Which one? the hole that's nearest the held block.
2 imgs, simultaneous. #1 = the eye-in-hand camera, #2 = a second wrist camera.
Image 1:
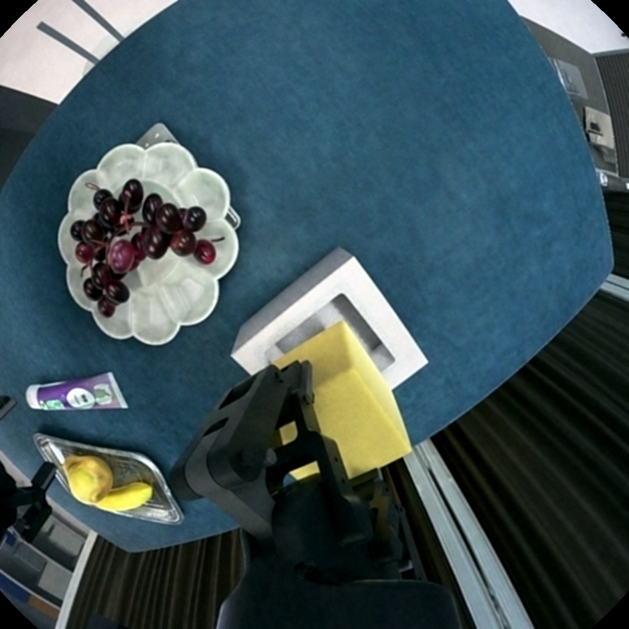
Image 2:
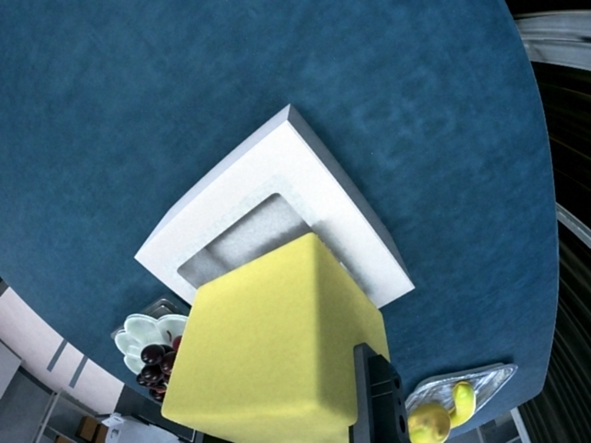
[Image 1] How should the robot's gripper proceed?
Swing the held block's rear end 6.6 degrees right and 4.0 degrees to the far side, pivoting on its leading end. Twist it 3.9 degrees counterclockwise, as seen from its rear end. Shift the held block 8 mm right and 11 mm to the near side. Then guide it straight in.
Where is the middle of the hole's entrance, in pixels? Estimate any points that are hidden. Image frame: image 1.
[332, 357]
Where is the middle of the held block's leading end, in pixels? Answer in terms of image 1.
[328, 379]
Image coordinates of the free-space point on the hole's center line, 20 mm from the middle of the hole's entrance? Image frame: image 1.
[336, 371]
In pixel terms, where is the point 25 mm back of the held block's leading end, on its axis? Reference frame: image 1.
[328, 398]
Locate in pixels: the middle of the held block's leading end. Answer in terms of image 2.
[292, 302]
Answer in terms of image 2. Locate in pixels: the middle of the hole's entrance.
[268, 282]
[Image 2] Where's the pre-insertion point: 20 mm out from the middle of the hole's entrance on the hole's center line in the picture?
[265, 309]
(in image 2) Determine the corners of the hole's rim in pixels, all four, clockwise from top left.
[173, 270], [277, 190], [366, 289], [264, 341]
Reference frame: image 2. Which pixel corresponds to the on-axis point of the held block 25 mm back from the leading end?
[289, 345]
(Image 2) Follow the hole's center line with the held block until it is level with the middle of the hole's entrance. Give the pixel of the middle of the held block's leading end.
[292, 288]
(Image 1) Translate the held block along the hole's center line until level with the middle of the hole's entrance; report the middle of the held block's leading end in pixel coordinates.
[326, 372]
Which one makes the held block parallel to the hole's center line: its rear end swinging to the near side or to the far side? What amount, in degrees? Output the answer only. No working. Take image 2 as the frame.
Near side, 7.5 degrees
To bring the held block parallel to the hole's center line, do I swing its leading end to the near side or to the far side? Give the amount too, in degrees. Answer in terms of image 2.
Far side, 7.5 degrees
